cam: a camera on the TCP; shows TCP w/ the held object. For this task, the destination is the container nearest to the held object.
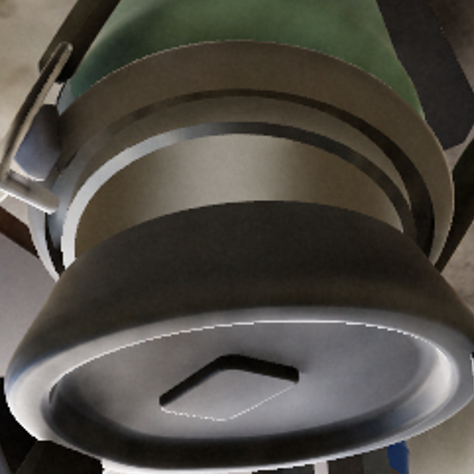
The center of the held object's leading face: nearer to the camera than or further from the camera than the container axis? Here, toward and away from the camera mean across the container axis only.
Further
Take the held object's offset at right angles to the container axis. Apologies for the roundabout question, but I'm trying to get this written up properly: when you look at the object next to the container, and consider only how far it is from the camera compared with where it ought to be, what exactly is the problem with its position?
It's too far from the camera
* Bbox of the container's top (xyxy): [61, 125, 416, 360]
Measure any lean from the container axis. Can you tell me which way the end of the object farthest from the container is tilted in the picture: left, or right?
Right
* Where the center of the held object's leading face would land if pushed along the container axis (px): (238, 290)
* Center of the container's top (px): (239, 268)
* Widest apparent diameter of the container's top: 355 px
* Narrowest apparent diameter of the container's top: 236 px
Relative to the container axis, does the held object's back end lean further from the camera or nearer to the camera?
Further
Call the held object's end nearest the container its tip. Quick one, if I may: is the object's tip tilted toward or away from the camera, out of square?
Toward
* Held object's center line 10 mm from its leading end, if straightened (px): (238, 369)
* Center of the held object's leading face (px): (238, 324)
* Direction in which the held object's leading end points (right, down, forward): [-0.11, -0.89, 0.43]
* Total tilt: 8°
